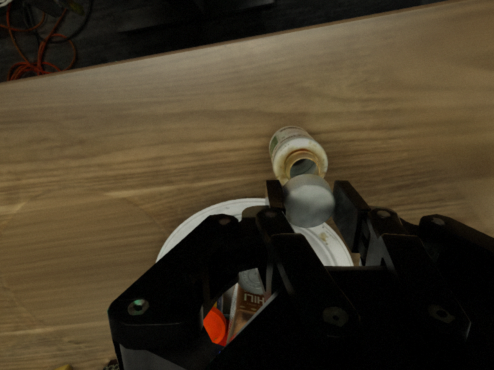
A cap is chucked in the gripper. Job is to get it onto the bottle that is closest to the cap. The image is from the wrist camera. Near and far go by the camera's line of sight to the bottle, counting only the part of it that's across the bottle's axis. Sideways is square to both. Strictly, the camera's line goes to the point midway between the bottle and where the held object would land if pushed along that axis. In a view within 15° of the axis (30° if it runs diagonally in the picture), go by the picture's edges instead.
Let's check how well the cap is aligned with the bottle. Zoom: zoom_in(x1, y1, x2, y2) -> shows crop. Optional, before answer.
zoom_in(230, 130, 360, 260)
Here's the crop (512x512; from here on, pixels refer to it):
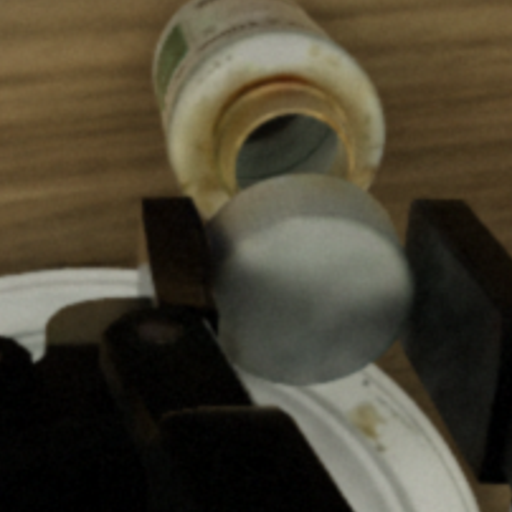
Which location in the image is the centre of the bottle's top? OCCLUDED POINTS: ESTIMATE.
(292, 168)
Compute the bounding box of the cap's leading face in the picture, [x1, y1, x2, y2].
[192, 170, 397, 344]
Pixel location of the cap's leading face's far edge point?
(332, 335)
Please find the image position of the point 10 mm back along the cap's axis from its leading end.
(308, 300)
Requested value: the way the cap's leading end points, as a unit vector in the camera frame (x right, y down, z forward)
[-0.02, -0.48, 0.87]
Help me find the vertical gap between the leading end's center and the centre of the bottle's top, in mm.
54 mm
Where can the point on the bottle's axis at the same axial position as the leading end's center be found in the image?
(349, 274)
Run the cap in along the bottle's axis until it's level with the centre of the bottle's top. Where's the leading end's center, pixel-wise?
(249, 158)
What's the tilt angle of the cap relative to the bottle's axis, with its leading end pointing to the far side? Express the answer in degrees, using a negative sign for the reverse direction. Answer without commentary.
-11.2
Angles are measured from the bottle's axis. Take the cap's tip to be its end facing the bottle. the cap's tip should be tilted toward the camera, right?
no
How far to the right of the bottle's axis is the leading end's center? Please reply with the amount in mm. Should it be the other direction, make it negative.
-6
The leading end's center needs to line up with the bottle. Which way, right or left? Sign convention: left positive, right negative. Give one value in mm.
-6
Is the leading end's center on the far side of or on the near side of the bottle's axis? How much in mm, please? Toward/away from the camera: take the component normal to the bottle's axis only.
Near side, 5 mm
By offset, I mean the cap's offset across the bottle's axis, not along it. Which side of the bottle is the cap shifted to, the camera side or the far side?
The camera side, 5 mm.
